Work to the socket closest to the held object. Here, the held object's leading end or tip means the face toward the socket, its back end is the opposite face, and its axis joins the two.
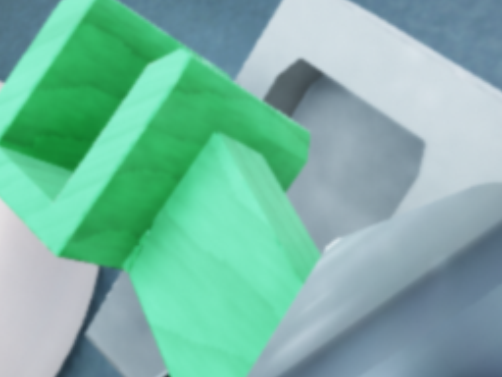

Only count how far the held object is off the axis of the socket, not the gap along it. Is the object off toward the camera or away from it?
away
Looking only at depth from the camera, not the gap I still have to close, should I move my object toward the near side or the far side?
Toward the near side.
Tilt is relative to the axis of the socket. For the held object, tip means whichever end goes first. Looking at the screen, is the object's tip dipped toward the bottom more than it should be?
Yes
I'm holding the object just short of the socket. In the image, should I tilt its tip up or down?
Up
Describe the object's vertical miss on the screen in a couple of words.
Too far up
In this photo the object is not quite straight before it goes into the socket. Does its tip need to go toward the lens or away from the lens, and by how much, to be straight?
Toward the lens, 2°
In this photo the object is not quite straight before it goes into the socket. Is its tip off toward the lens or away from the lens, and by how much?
Away from the lens, 2°
